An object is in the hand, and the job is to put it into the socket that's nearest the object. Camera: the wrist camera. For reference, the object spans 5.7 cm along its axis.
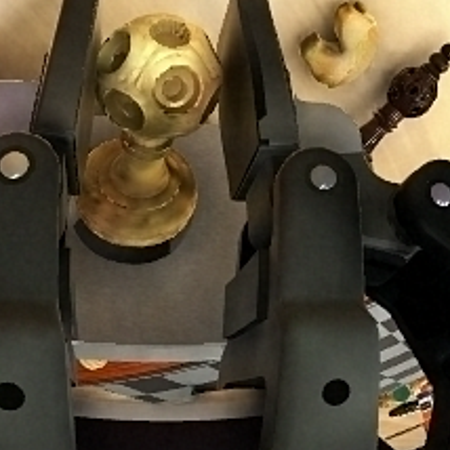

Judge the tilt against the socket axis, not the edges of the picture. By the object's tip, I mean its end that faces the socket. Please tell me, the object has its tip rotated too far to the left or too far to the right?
Too far to the right.
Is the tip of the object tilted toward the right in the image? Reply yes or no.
yes
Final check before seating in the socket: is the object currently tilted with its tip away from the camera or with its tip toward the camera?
It is tilted with its tip 7° toward the camera.
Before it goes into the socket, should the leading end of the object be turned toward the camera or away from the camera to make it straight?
away
